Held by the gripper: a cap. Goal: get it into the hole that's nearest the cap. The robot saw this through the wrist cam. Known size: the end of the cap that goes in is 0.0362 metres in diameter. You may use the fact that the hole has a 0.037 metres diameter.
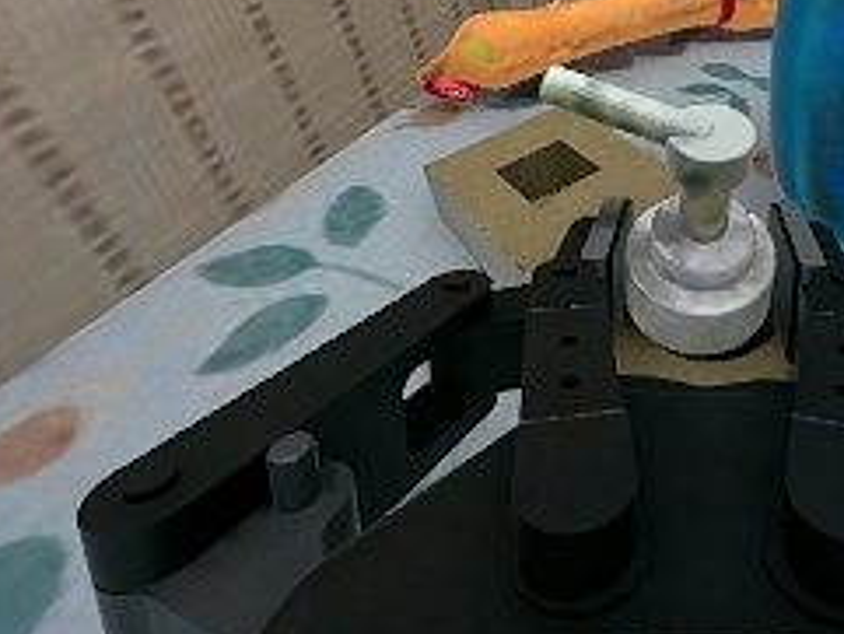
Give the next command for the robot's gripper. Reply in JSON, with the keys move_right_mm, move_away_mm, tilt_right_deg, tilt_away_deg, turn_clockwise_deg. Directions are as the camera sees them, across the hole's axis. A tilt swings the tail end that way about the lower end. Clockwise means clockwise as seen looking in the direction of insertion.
{"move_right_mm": 3.4, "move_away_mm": -0.7, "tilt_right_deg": -6, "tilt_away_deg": 8, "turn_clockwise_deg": 0}

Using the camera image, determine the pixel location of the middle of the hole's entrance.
(711, 299)

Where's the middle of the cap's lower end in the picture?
(697, 289)

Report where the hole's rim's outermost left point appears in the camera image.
(638, 303)

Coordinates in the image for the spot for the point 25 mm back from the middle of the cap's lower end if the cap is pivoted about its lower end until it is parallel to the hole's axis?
(692, 213)

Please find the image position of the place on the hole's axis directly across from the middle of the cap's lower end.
(711, 291)

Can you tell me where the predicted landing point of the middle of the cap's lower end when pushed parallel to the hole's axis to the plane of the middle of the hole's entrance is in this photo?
(698, 298)

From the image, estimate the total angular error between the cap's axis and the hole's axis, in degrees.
10°
